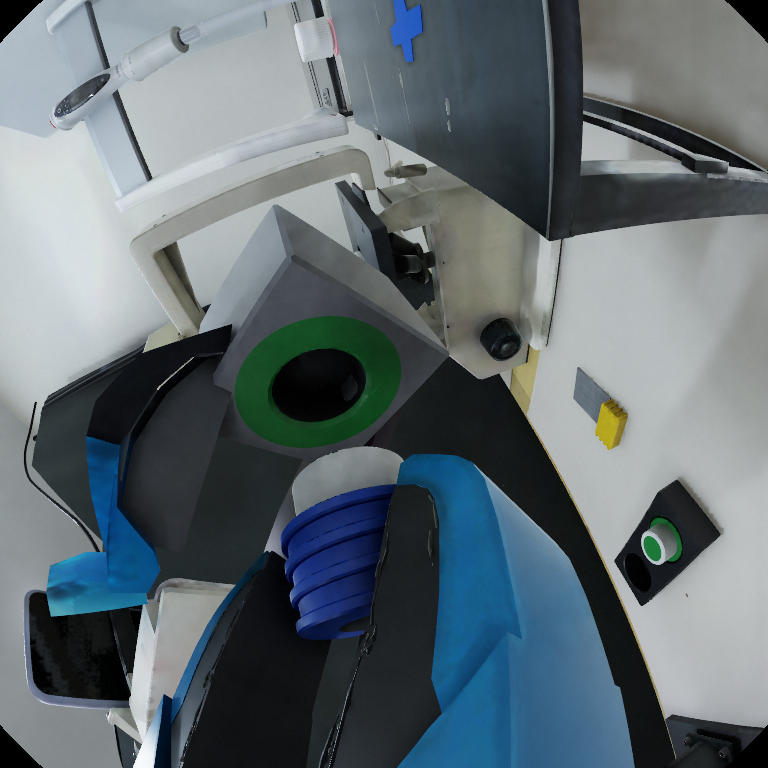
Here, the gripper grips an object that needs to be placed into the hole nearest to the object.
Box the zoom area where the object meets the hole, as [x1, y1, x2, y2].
[130, 280, 440, 590]
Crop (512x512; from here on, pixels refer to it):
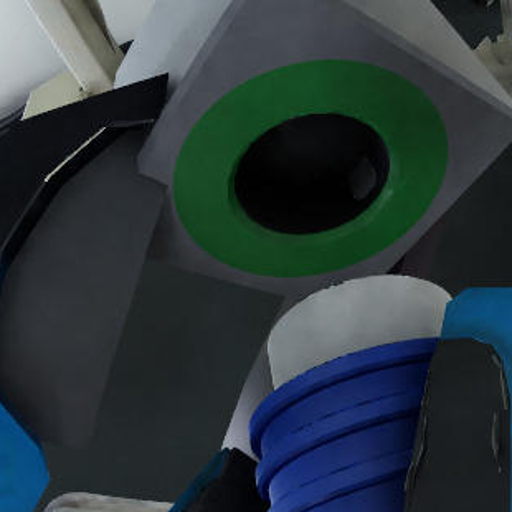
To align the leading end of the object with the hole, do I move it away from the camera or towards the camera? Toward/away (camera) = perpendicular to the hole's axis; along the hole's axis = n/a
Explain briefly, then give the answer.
Leading end at [362, 331], hole at [314, 184]
Gap along the axis ≈ 35.8 mm
Pushed straight in, it lands at [314, 191]
Its miss has a component of 7.0 px away from the camera
Scale that way ≈ 3.55 px/mm
Offset = 7.0 / 3.55 = 2.0 mm
Answer: towards
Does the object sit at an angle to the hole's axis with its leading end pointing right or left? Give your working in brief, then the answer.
Leading end at [362, 331]
20 mm back along its center line: [393, 439]
If it were straight, that would be at [400, 436]
The difference has a component of 7.8 px left
At about 6.7 px/mm, that's 7.8 / 6.7 = 1.2 mm
Its back end leans asin(1.2 / 20) = 3° that way, so its leading end points right
Answer: right
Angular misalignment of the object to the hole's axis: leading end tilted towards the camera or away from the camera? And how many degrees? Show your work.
If it were straight, the object would be seen about 58° from end-on
It's seen about 59° from end-on
Its back end leans 59 - 58 = 1° away from the camera, so its leading end points towards the camera
Answer: 1° towards
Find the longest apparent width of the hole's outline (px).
168
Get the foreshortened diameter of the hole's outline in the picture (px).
124
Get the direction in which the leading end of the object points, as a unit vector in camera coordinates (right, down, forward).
[-0.28, -0.66, 0.70]
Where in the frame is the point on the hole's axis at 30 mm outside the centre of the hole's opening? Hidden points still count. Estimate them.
[353, 298]
